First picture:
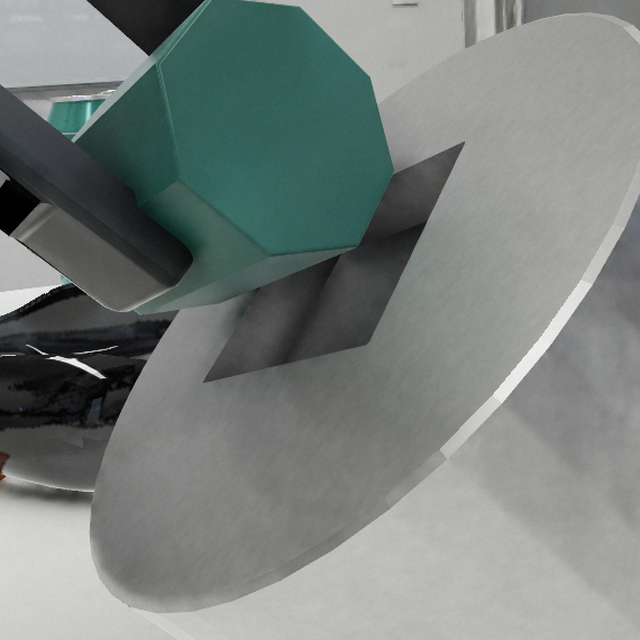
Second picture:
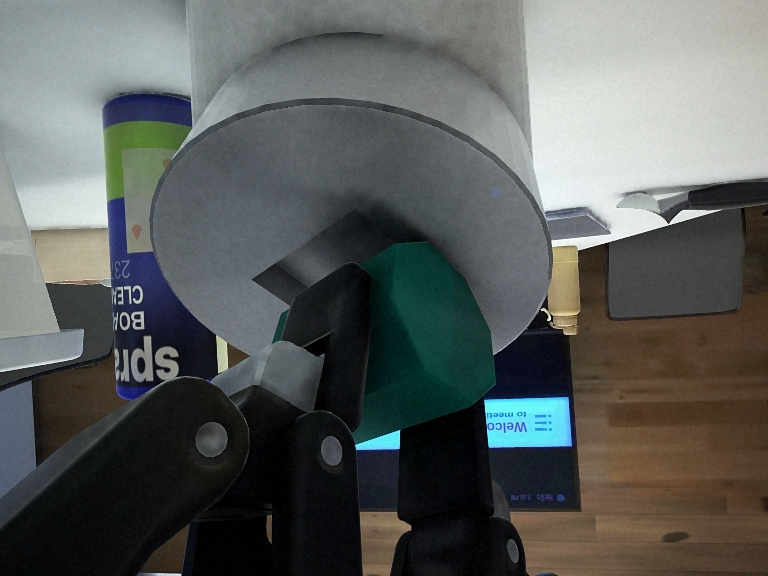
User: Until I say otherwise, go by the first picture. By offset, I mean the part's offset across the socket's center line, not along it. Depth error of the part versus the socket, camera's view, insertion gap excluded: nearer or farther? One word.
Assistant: farther

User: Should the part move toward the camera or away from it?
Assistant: toward

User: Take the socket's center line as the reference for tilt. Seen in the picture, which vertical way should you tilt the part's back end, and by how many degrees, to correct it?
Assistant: Up, 2°

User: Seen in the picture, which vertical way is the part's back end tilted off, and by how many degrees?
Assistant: Down, 2°
